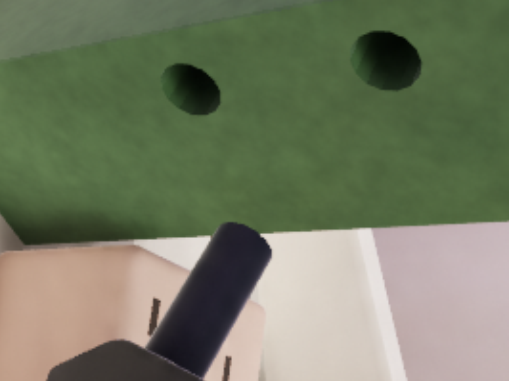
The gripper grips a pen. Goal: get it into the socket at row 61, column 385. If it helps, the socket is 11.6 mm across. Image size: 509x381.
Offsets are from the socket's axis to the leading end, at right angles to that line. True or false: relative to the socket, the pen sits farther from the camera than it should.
True

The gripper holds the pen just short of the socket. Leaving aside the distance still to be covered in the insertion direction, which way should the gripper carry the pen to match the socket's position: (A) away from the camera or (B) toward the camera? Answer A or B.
B

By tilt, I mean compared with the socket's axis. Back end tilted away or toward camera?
away

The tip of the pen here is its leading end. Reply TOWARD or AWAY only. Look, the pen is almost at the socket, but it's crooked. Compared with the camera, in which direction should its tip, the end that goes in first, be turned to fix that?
AWAY

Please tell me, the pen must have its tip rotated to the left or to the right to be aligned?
To the left.

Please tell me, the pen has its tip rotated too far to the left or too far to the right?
Too far to the right.

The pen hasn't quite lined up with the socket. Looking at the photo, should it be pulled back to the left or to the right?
It should be pulled back to the right.
